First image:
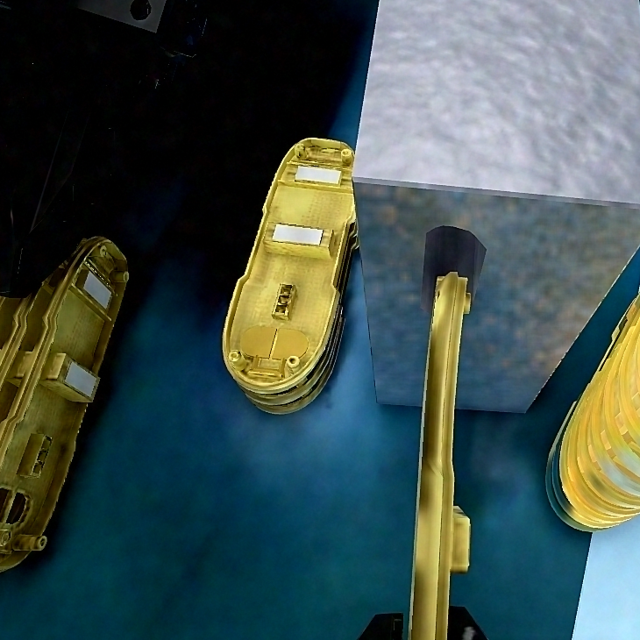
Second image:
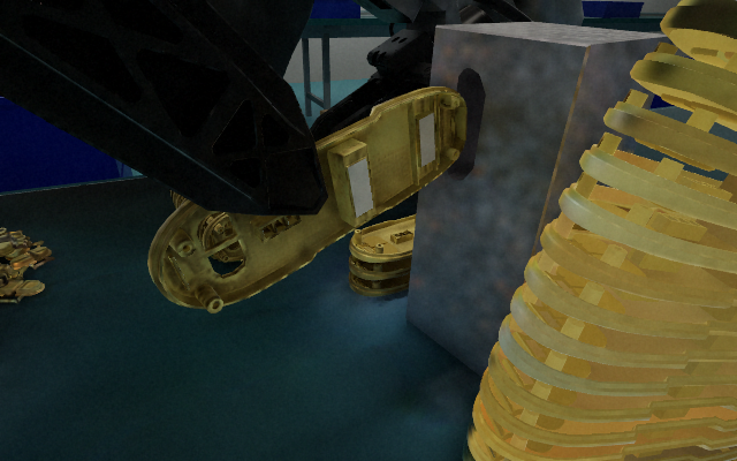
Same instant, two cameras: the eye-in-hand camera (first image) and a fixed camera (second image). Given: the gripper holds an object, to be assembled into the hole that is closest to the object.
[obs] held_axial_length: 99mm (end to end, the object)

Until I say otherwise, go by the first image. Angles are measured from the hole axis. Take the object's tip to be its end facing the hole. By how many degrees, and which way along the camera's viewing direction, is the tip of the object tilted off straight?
12° toward the camera
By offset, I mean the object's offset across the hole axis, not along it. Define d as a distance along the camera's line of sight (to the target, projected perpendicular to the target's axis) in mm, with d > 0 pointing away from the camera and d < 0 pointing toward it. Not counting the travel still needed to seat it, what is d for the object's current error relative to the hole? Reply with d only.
-3
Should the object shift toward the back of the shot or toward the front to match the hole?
Toward the back
